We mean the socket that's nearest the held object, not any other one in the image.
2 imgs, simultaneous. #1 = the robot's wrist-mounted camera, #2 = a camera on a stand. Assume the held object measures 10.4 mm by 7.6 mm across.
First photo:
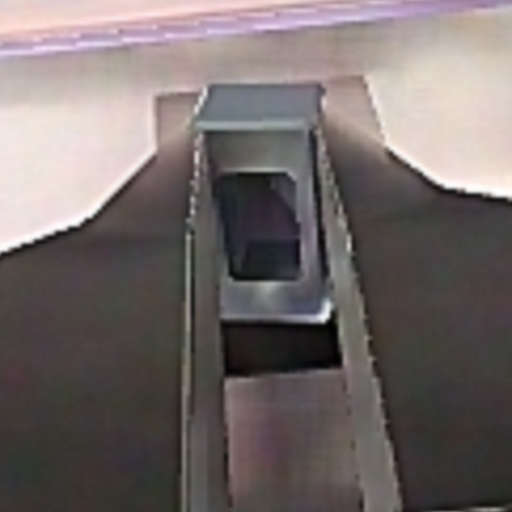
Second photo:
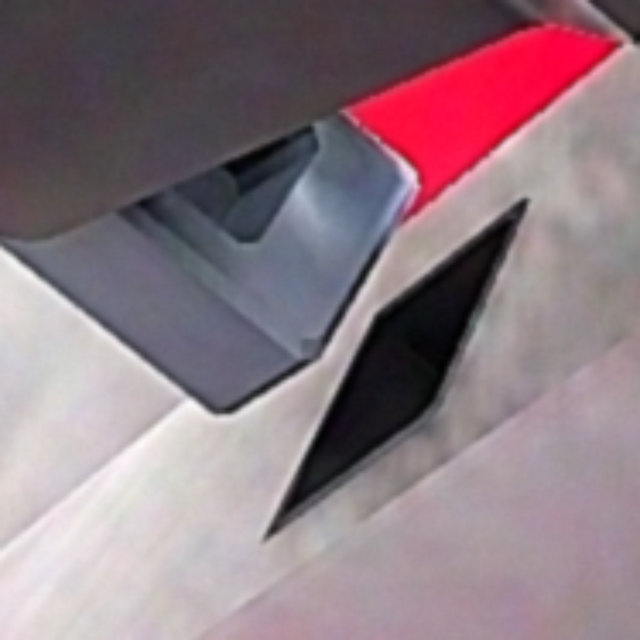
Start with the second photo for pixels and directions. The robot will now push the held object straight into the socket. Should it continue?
Not yet. Roll the held object 13° anticlockwise, as seen from its back end. Then push it straight in.
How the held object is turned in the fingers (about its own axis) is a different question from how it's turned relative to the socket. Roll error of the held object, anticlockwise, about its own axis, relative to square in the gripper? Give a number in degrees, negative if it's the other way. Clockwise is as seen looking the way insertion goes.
-11
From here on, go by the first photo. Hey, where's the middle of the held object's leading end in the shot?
(277, 300)
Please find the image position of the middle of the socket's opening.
(278, 336)
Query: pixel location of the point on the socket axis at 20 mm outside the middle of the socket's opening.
(262, 142)
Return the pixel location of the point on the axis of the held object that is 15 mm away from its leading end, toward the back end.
(261, 152)
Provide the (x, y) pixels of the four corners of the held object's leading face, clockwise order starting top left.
(227, 276), (339, 277), (330, 325), (212, 323)
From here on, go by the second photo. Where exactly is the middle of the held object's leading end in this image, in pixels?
(329, 298)
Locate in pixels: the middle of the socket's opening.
(402, 360)
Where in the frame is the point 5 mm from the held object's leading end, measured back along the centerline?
(234, 221)
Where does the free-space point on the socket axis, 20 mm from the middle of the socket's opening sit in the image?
(22, 33)
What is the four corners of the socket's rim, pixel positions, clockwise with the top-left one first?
(378, 319), (518, 210), (431, 409), (280, 519)
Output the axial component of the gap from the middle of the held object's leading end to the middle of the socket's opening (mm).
4 mm
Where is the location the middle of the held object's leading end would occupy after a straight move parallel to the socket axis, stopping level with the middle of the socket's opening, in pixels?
(401, 359)
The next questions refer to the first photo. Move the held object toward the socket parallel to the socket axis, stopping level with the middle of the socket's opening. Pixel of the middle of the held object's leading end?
(280, 334)
